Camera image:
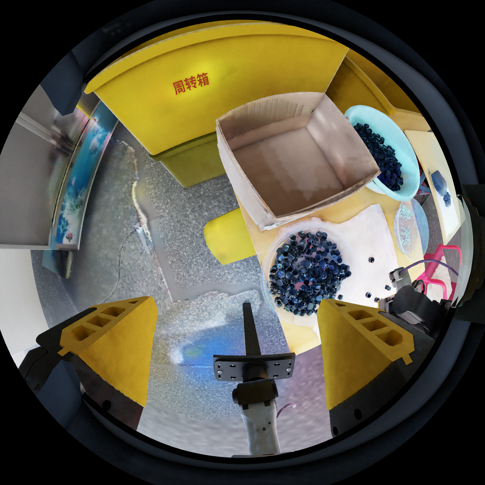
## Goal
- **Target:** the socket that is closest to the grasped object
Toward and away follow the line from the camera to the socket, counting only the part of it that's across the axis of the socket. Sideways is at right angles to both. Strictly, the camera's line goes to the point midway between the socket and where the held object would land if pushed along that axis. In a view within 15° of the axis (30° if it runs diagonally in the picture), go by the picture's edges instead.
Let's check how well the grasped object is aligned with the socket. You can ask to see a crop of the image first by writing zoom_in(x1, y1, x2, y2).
zoom_in(330, 230, 430, 330)
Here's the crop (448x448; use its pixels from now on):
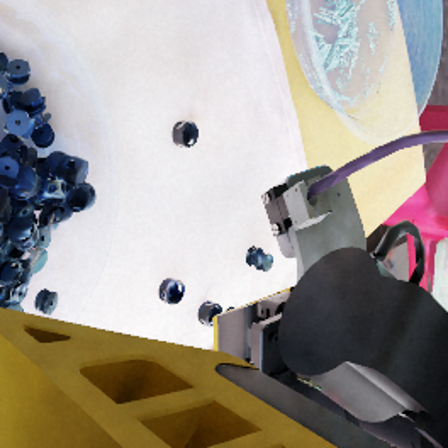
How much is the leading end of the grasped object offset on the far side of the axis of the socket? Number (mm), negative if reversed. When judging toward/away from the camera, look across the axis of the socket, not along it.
-2
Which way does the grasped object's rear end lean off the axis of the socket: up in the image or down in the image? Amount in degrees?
Can't tell exactly from this view: probably between 18° up and 12° down. I'd look again from closer, or from another side.
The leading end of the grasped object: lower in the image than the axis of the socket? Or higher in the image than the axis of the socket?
higher
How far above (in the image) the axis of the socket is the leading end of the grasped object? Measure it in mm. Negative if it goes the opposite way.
3
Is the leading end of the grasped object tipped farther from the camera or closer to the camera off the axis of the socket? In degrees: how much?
Unclear from this view: probably between 19° closer and 11° farther. A closer look or another angle would help.
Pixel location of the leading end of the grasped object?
(229, 316)
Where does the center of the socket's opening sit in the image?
(214, 315)
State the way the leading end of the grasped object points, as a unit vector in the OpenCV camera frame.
[0.11, 0.02, 0.99]
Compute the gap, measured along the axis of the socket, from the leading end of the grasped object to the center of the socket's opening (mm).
15 mm
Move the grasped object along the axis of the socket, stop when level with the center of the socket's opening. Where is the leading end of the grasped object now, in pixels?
(214, 311)
